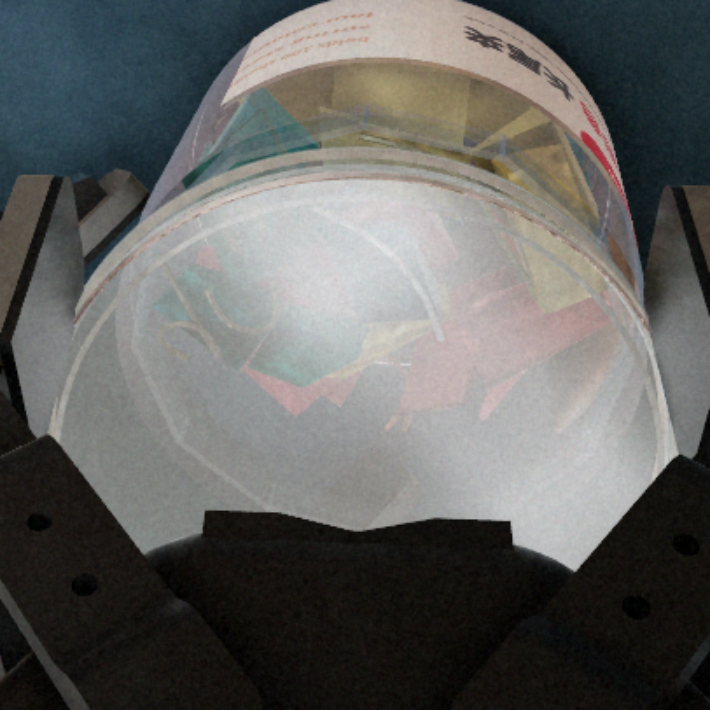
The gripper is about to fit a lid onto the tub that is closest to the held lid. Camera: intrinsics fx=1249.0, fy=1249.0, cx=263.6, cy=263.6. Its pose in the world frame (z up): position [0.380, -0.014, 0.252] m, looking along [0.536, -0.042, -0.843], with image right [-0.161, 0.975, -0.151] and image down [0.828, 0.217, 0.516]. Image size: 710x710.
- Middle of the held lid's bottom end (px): (353, 442)
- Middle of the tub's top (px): (374, 350)
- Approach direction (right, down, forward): [0.15, -0.52, 0.84]
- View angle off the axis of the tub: 35°
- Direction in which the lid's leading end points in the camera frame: [0.05, -0.38, 0.92]
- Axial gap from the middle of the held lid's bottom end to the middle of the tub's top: 31 mm
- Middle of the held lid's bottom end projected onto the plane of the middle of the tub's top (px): (369, 333)
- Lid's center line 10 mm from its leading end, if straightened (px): (347, 484)

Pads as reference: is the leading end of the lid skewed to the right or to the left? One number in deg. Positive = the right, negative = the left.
-2

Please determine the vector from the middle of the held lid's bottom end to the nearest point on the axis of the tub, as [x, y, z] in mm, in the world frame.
[3.5, 1.7, 0.0]

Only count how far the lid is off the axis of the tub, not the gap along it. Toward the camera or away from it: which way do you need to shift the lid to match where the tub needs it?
Away

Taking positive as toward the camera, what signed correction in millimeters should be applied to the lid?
-4 mm

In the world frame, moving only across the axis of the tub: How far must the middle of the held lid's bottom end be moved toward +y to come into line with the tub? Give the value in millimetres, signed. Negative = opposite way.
2

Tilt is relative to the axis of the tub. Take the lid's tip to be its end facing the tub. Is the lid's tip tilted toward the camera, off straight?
No.

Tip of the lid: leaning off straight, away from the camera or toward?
Away

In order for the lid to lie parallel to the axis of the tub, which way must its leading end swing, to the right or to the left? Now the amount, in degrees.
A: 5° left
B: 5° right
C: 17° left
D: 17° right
B

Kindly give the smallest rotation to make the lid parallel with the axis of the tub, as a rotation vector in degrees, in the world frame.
[4, 10, 0]
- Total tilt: 11°
